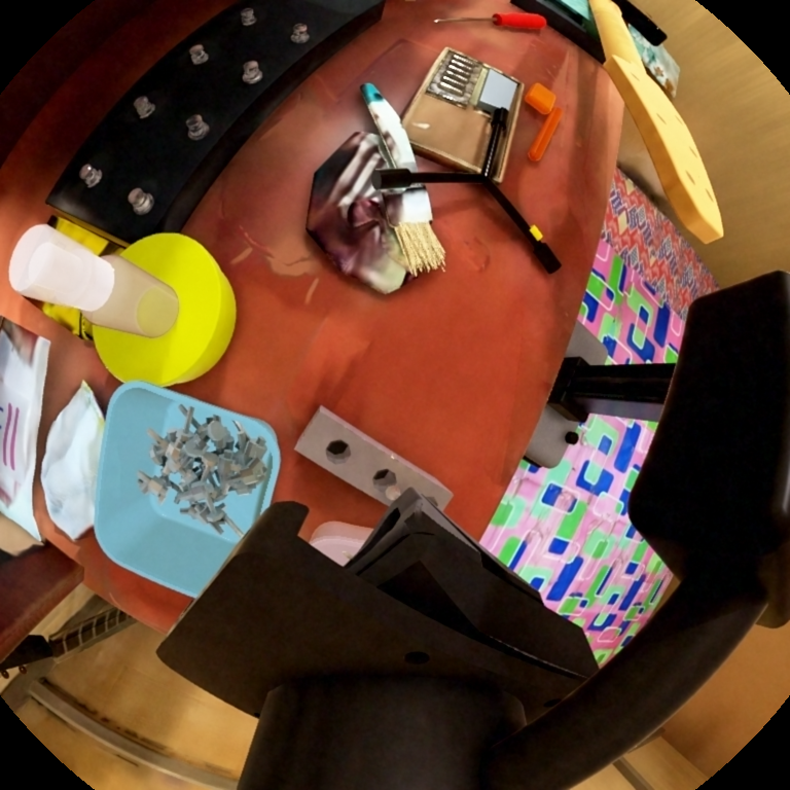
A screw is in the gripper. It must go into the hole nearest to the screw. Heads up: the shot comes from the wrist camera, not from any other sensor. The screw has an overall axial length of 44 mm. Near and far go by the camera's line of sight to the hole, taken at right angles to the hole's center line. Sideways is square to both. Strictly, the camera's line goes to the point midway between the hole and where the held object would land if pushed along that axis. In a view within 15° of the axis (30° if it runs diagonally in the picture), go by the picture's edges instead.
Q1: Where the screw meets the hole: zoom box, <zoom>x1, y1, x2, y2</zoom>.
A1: <zoom>320, 450, 430, 560</zoom>
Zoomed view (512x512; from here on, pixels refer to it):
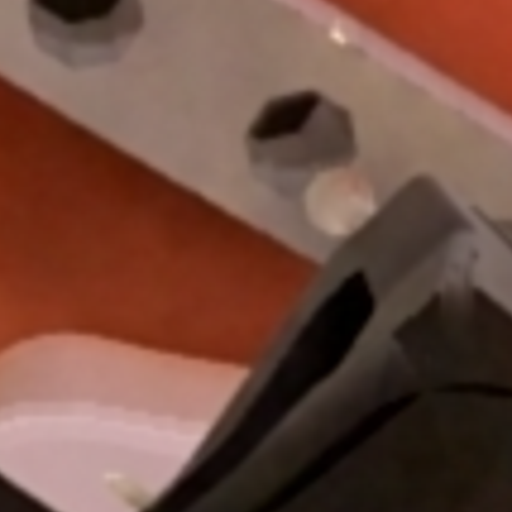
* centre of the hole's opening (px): (301, 145)
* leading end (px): (336, 198)
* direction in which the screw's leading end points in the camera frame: [-0.22, 0.08, 0.97]
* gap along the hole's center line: 14.6 mm
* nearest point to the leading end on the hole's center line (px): (323, 182)
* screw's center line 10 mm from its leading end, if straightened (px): (354, 228)
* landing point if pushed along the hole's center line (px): (313, 160)
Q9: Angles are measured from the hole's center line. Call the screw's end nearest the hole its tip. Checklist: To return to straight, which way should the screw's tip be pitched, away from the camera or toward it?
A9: The tip should be pitched 6° toward the camera.
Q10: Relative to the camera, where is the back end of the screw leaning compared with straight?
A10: Toward the camera
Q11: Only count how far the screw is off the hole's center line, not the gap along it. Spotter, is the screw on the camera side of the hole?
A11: No
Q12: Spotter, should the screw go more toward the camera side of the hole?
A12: Yes
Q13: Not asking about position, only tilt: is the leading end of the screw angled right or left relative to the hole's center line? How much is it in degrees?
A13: left, 5°
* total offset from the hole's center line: 2.6 mm
